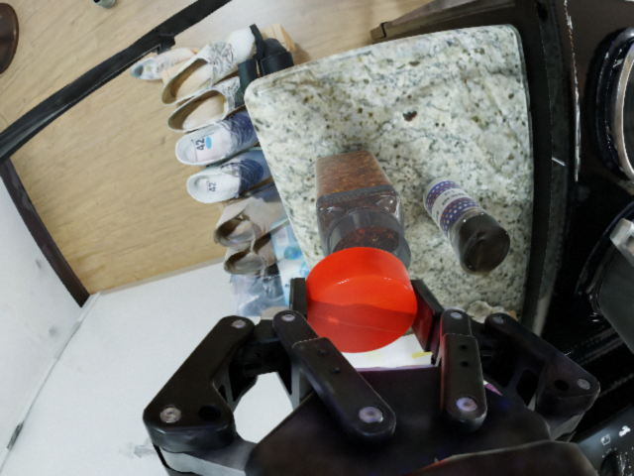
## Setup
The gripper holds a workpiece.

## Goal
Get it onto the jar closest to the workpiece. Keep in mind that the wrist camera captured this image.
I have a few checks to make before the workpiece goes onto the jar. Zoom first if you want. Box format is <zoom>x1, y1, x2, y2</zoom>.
<zoom>220, 180, 440, 400</zoom>
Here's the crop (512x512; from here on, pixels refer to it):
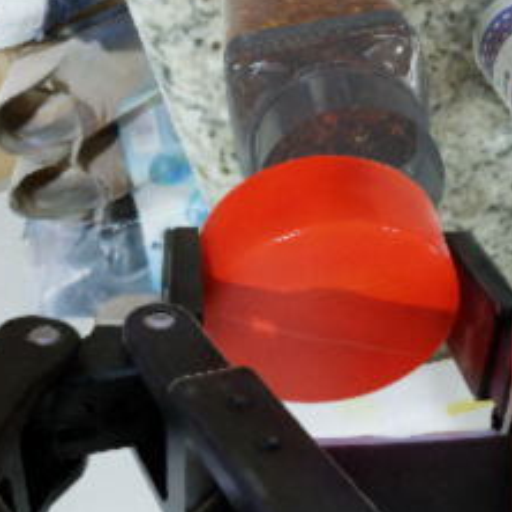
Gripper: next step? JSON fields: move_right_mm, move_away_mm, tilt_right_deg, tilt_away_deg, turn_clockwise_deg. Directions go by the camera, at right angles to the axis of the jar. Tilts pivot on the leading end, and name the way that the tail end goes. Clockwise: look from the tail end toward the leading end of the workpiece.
{"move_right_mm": 11.0, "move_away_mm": 5.7, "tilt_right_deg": 0, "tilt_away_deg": -4, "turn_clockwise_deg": 0}
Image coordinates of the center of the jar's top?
(351, 193)
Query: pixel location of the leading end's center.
(318, 254)
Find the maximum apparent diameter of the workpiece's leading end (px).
246
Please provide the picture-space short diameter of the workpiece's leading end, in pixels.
179
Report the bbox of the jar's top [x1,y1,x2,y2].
[254, 107, 444, 267]
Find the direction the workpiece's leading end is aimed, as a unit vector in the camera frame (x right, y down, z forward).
[-0.03, -0.56, 0.83]
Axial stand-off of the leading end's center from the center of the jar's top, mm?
27.8 mm
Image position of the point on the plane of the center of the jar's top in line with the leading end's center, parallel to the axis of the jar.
(305, 185)
